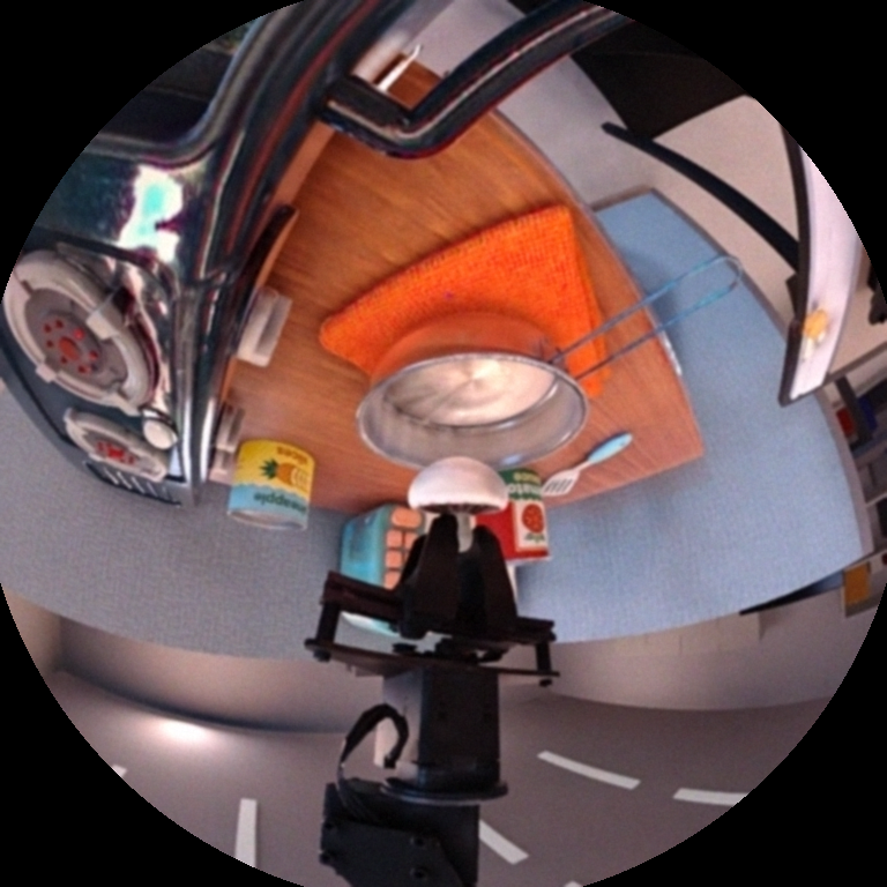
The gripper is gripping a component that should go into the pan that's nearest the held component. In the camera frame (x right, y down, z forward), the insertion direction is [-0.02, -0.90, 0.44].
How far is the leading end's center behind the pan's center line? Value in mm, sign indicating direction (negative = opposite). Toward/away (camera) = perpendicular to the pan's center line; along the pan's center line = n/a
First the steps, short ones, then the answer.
Leading end at [458, 458], pan at [471, 432]
Gap along the axis ≈ 4.6 mm
Pushed straight in, it lands at [458, 449]
Its miss has a component of 16.0 px away from the viewer
Scale that way ≈ 0.99 px/mm
Offset = 16.0 / 0.99 = 16.2 mm
Final answer: 16.2

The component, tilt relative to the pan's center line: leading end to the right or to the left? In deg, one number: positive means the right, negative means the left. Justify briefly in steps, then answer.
Leading end at [458, 458]
30 mm back along its center line: [458, 522]
If it were straight, that would be at [461, 521]
The difference has a component of 3.6 px to the left
At about 2.27 px/mm, that's 3.6 / 2.27 = 1.6 mm
Its rear end leans asin(1.6 / 30) = 3° that way, so its leading end points to the right
Final answer: 3

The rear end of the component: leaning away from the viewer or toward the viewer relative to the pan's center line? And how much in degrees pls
away, 7 degrees
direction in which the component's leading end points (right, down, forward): [0.02, -0.94, 0.33]
